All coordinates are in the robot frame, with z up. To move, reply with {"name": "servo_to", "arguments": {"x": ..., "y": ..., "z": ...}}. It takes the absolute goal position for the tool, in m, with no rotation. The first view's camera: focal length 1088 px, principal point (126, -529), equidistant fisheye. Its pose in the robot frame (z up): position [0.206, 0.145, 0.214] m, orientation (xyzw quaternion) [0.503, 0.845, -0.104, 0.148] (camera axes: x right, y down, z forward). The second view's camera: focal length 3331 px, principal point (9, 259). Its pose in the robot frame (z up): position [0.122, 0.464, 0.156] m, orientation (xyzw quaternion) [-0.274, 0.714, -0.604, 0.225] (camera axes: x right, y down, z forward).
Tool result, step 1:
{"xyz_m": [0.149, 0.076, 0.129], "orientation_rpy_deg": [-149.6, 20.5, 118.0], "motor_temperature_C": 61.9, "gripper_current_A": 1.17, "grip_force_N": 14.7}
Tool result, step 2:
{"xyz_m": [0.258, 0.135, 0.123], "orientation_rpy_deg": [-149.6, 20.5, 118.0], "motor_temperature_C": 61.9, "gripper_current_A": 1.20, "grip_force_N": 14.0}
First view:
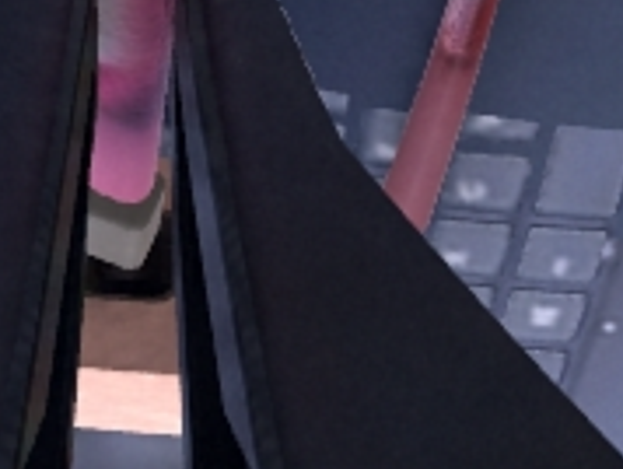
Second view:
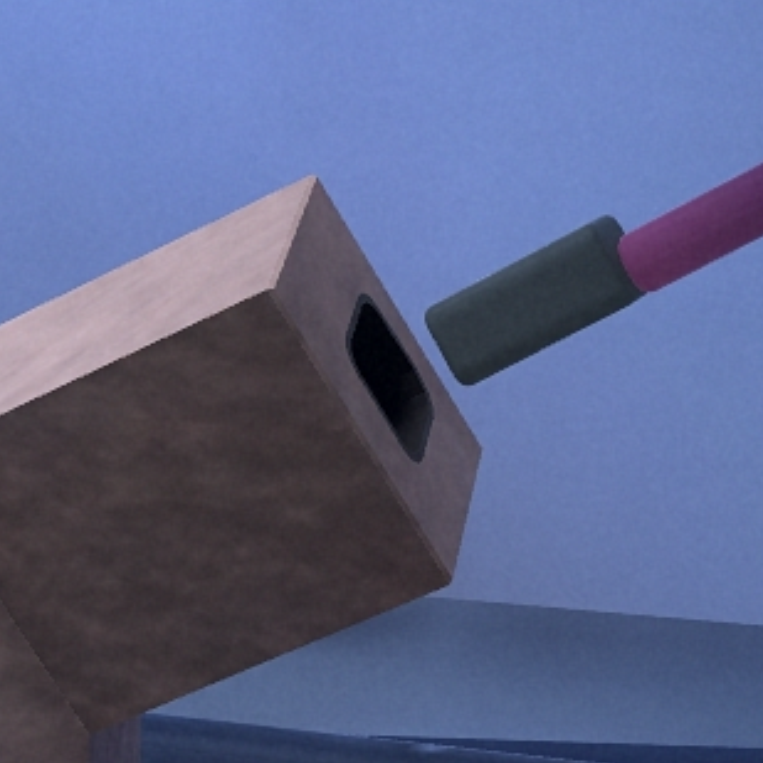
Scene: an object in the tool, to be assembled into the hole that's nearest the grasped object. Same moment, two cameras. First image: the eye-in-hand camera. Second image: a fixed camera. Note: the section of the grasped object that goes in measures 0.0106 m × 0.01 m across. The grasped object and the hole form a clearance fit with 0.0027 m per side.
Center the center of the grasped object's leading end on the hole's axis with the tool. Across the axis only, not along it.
{"name": "servo_to", "arguments": {"x": 0.258, "y": 0.135, "z": 0.123}}

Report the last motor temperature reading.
61.9 C

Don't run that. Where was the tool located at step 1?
[0.149, 0.076, 0.129]
